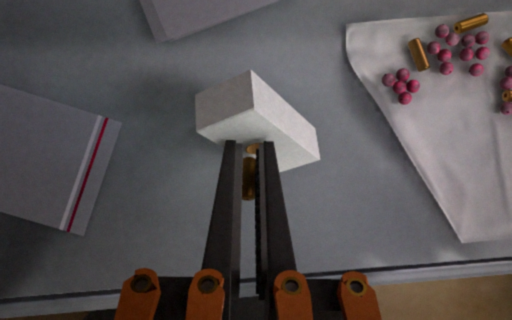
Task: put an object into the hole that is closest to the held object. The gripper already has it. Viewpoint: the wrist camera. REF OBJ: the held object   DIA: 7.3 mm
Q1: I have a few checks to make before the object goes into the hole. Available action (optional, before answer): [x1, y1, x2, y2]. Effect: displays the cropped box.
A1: [220, 130, 320, 230]
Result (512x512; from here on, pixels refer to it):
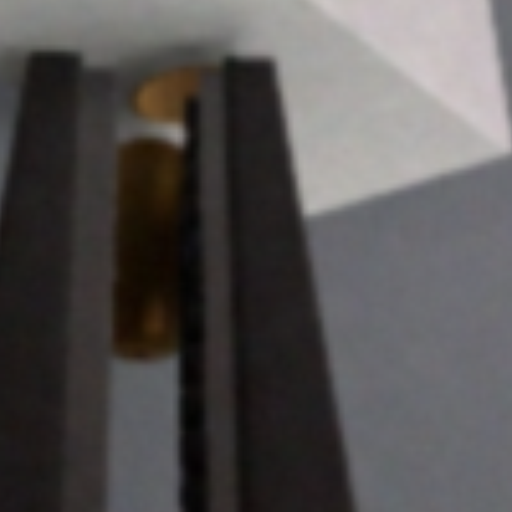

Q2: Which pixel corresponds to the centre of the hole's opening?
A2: [198, 96]

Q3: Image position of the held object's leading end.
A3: [151, 148]

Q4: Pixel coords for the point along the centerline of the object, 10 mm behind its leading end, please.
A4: [144, 252]

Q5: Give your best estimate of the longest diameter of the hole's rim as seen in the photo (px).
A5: 122

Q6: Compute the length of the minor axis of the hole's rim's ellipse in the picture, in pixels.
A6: 53

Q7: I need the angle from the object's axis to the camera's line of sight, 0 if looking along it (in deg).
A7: 70

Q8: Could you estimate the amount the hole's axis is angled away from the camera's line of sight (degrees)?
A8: 64

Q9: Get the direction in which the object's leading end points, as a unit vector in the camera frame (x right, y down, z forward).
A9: [0.06, -0.94, 0.34]

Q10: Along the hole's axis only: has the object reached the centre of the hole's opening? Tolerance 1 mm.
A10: No

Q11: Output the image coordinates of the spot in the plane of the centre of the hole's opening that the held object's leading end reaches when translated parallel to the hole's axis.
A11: [148, 113]

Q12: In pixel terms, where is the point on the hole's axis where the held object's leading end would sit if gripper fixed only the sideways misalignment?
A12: [201, 130]

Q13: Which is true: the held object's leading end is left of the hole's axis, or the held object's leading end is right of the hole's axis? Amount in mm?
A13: 5 mm left

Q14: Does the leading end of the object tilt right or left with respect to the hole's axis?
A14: Right

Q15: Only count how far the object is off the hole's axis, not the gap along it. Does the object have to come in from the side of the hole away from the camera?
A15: Yes

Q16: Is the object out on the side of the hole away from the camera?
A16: Yes

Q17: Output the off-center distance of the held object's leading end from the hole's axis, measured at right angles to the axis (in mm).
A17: 5
